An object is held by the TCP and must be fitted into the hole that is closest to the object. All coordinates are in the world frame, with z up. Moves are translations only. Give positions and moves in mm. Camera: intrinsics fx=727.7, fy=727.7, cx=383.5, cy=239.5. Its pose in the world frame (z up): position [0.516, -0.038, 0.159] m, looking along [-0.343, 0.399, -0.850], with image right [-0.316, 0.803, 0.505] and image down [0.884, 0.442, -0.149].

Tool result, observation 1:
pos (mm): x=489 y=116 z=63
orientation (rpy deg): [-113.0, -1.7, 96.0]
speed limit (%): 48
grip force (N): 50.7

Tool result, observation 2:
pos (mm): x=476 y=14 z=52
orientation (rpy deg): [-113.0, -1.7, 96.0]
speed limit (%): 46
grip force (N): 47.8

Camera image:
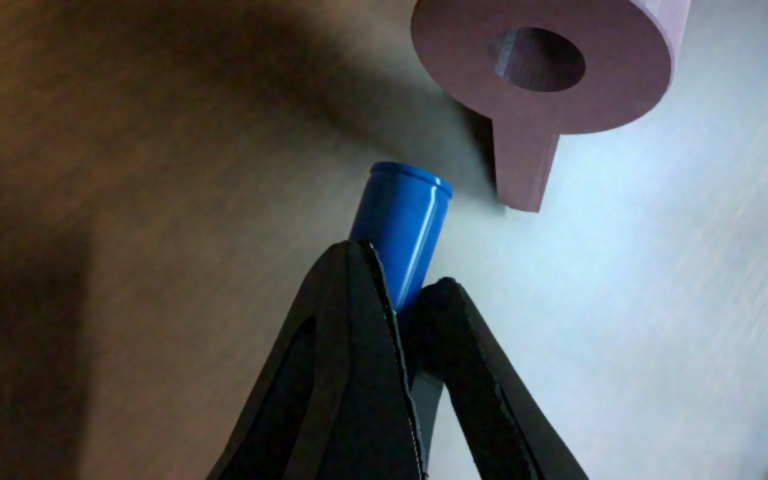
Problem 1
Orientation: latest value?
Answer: [-113.0, -1.7, 96.0]
